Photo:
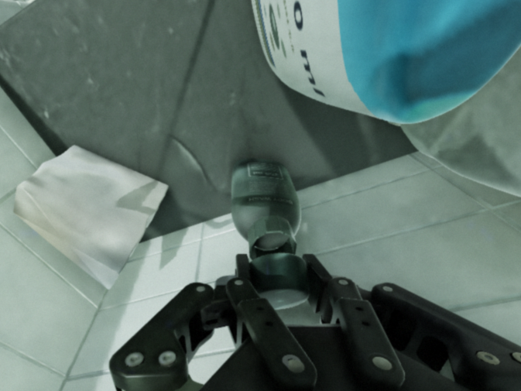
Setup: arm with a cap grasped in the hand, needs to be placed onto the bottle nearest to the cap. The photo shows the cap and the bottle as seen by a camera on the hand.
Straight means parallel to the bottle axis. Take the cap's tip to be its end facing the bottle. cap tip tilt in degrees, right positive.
4
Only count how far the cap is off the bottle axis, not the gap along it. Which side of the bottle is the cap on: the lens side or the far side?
the lens side
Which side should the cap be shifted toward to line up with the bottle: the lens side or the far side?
the far side
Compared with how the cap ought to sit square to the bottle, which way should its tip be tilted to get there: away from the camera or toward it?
Away from the camera
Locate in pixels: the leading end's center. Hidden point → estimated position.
[275, 266]
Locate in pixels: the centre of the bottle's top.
[272, 250]
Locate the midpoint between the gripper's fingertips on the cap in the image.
[272, 266]
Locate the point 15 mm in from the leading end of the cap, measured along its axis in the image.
[277, 287]
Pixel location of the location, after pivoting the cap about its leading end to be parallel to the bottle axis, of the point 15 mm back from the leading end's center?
[278, 283]
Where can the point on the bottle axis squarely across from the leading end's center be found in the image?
[276, 268]
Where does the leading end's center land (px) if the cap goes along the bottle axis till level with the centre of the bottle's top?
[271, 248]
